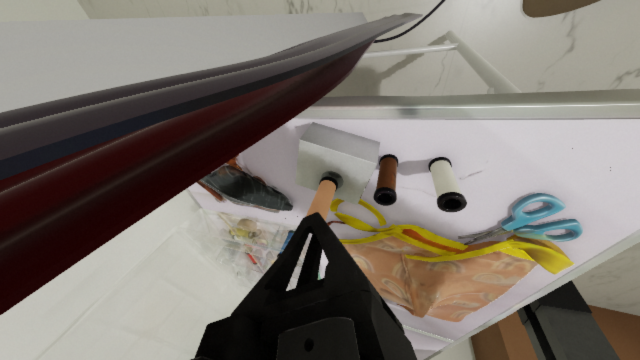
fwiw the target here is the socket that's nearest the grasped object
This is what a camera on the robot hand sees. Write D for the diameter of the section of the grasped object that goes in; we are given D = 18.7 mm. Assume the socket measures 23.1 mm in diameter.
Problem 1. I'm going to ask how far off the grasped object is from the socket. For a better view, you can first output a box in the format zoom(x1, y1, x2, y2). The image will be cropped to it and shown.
zoom(290, 140, 390, 240)
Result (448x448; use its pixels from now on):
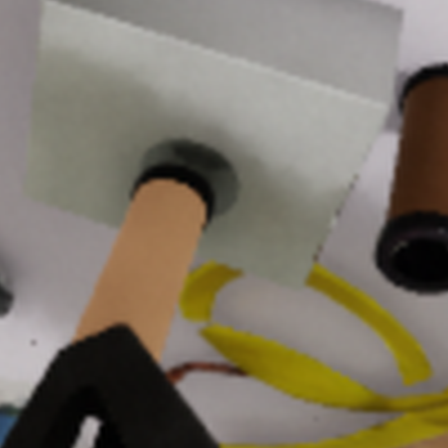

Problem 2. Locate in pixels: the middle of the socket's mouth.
(188, 181)

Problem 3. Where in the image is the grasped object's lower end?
(175, 193)

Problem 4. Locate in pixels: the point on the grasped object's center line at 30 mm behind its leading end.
(138, 292)

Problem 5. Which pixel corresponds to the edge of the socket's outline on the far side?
(174, 215)

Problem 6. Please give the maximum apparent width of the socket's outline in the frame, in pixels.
105 px

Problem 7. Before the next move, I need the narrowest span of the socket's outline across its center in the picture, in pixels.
76 px

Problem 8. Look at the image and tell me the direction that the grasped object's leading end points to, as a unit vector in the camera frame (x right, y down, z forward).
[0.28, -0.64, 0.71]

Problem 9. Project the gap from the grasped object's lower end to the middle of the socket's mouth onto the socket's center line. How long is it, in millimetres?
0.4 mm

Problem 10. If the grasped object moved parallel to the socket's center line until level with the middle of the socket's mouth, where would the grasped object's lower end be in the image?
(176, 192)

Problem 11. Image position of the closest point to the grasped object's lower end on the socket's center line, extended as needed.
(187, 182)

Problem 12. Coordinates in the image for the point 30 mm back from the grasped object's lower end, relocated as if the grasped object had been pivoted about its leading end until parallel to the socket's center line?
(136, 292)

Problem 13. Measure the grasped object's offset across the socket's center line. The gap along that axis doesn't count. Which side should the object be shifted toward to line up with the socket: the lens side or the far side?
the lens side

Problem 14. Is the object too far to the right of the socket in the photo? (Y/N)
N

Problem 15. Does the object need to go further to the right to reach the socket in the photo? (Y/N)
Y

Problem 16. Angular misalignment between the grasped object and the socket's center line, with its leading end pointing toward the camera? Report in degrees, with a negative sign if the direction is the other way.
-0.5
